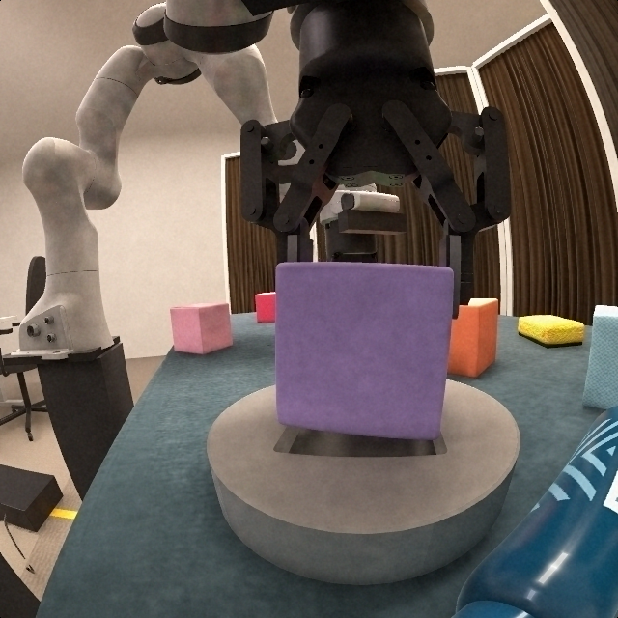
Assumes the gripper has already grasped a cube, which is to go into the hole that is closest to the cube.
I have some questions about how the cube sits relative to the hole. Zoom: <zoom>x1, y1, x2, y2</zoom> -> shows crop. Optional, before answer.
<zoom>90, 220, 460, 590</zoom>
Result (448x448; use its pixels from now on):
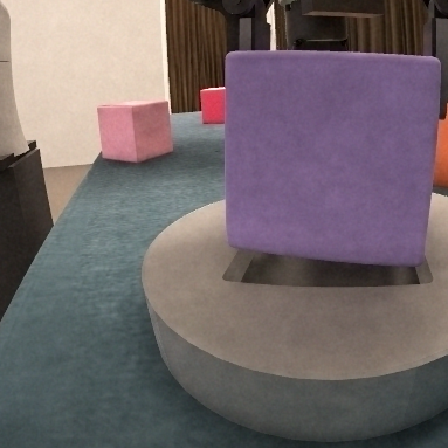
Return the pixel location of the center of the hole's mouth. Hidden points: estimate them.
(331, 238)
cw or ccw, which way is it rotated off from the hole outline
cw
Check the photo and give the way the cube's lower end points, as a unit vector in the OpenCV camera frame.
[-0.01, 0.99, 0.10]
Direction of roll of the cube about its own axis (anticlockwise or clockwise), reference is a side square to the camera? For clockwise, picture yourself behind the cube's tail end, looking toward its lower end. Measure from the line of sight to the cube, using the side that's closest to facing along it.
Clockwise
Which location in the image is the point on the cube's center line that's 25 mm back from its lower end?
(336, 167)
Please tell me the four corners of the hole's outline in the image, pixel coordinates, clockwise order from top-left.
(264, 206), (405, 204), (436, 283), (219, 280)
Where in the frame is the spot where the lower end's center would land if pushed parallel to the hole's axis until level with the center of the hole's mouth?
(333, 231)
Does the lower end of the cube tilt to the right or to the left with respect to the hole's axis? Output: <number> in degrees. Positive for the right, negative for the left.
-4
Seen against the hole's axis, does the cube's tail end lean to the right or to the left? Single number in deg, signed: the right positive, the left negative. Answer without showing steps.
4
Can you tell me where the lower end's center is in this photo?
(333, 222)
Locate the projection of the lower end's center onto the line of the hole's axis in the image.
(331, 230)
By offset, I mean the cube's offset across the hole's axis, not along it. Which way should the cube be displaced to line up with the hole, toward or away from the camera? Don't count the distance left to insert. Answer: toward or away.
toward
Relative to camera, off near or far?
Far
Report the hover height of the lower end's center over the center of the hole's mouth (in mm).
3.9
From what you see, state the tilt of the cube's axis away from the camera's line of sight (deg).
66
